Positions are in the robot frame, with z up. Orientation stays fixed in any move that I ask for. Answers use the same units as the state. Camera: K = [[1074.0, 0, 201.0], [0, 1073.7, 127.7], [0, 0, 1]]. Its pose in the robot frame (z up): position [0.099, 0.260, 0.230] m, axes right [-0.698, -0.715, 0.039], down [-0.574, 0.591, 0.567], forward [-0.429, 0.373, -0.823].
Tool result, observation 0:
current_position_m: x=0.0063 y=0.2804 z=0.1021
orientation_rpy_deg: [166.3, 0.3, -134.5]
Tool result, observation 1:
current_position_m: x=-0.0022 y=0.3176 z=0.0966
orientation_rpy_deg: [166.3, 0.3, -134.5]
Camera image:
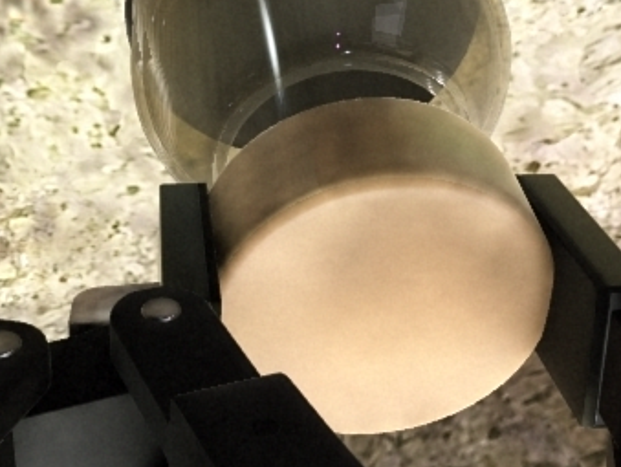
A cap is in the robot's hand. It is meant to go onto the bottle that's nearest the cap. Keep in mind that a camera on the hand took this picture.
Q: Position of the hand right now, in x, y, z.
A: x=-0.0022 y=0.3176 z=0.0966
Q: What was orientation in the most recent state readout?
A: [166.3, 0.3, -134.5]
